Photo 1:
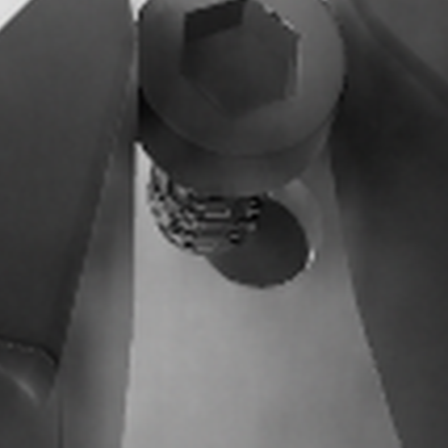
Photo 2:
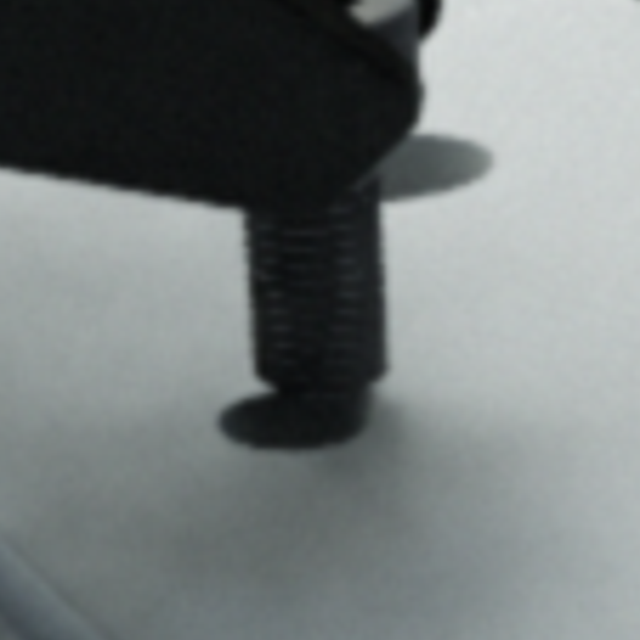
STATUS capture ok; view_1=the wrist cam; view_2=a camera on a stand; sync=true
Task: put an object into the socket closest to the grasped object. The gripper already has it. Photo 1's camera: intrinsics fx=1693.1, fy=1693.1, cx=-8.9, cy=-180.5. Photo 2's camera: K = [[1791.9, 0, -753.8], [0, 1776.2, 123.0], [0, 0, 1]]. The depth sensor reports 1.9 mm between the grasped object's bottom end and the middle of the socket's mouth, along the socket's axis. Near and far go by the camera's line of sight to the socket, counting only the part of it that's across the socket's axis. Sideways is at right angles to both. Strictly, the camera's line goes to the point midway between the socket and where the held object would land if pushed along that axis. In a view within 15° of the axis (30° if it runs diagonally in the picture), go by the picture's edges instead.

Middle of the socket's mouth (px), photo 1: (258, 224)
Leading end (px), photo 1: (203, 199)
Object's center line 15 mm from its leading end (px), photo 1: (221, 128)
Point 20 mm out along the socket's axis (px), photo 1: (275, 157)
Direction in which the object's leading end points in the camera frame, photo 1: [0.03, 0.51, 0.86]
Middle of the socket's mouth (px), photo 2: (290, 418)
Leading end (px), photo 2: (319, 370)
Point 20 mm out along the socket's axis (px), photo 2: (248, 153)
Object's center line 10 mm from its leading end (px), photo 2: (312, 244)
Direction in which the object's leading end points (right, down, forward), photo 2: [0.24, 0.92, 0.31]
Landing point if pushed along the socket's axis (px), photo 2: (323, 393)
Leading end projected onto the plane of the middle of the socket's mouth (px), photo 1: (203, 205)
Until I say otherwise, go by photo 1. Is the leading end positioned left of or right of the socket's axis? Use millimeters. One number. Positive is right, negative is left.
-4.0
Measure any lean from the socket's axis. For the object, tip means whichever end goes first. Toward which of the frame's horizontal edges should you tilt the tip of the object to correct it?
Toward the top edge
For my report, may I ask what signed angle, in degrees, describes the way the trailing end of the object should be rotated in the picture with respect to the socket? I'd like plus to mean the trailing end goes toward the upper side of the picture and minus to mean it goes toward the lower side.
-4.9°
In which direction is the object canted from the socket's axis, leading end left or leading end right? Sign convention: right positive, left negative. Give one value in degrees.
-3.1
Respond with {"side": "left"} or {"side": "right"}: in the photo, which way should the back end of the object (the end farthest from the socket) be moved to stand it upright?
{"side": "left"}
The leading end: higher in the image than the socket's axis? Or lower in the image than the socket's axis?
Higher
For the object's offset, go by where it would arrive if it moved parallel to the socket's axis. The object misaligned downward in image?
No
